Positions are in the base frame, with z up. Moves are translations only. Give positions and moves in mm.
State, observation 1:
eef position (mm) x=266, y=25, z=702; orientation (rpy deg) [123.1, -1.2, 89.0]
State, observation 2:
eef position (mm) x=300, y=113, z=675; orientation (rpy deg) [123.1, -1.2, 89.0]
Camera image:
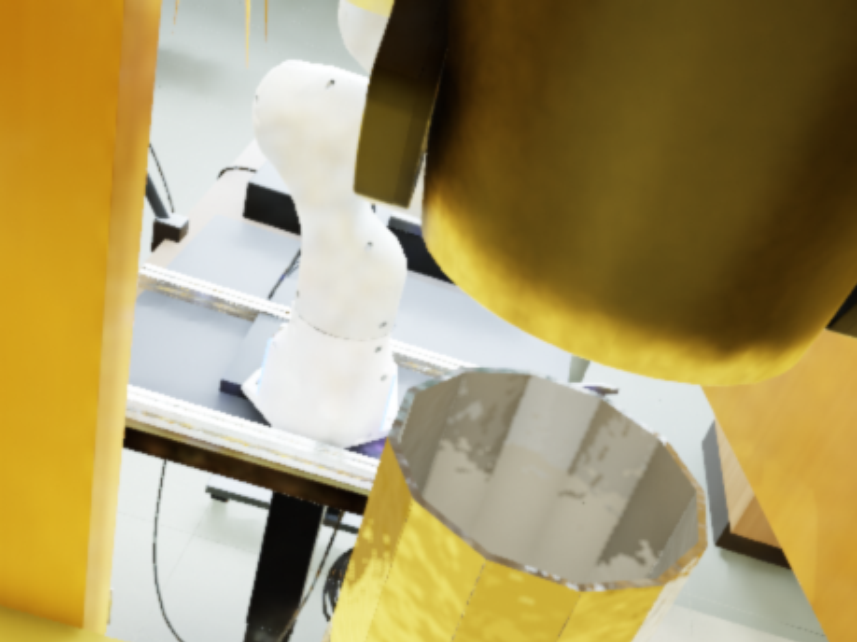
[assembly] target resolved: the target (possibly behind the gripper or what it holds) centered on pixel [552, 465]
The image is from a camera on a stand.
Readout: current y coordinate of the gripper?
113 mm
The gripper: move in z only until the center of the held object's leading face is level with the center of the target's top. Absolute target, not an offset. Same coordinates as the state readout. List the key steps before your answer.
Now at x=300, y=113, z=675
Move by x=0, y=0, z=-32
x: 300 + 0 = 300
y: 113 + 0 = 113
z: 675 - 32 = 643
So: x=300, y=113, z=643
